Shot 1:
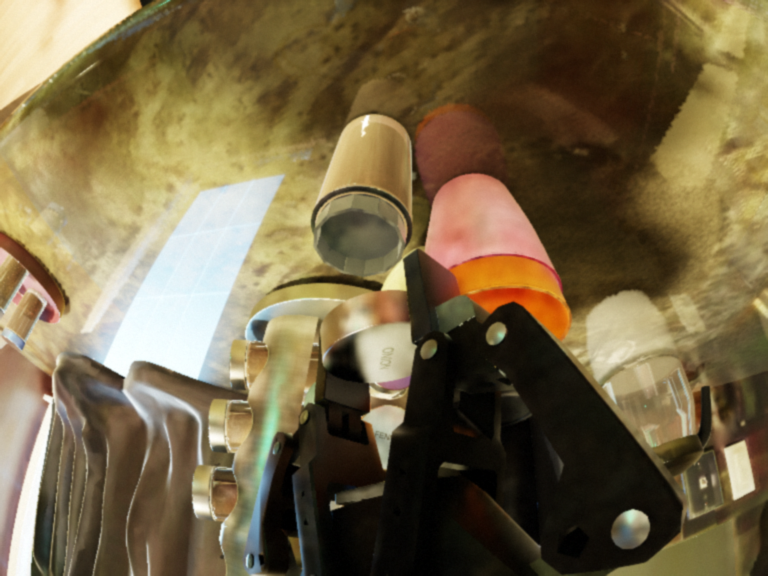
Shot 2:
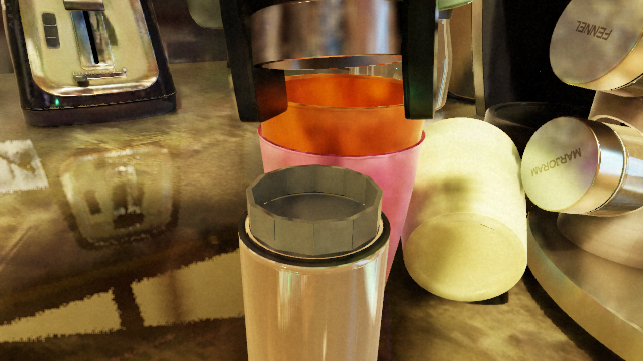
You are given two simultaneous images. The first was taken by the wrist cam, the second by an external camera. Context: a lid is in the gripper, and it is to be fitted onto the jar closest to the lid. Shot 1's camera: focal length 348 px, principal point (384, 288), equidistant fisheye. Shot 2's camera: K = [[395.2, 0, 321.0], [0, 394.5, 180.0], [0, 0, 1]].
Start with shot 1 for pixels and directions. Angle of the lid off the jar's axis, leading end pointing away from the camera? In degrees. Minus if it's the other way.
0
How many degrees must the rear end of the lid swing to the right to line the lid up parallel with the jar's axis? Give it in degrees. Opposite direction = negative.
-12
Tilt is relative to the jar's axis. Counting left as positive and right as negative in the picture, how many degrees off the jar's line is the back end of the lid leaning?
-12°
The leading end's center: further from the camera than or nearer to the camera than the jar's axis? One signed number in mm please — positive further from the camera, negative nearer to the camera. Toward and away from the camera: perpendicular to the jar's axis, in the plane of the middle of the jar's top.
9
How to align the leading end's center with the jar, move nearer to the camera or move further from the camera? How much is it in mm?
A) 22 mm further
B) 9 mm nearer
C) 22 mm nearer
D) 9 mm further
B
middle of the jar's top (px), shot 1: (358, 245)
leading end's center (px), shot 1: (380, 327)
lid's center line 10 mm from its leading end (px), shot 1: (384, 351)
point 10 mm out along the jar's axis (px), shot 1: (355, 263)
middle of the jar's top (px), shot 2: (314, 189)
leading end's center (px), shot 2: (332, 63)
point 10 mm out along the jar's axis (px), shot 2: (315, 155)
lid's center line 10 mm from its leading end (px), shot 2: (331, 25)
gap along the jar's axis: 32 mm
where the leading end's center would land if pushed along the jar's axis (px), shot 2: (329, 170)
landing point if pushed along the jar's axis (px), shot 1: (385, 263)
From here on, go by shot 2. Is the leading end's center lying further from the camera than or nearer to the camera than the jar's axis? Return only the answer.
further
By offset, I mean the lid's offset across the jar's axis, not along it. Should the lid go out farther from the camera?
No
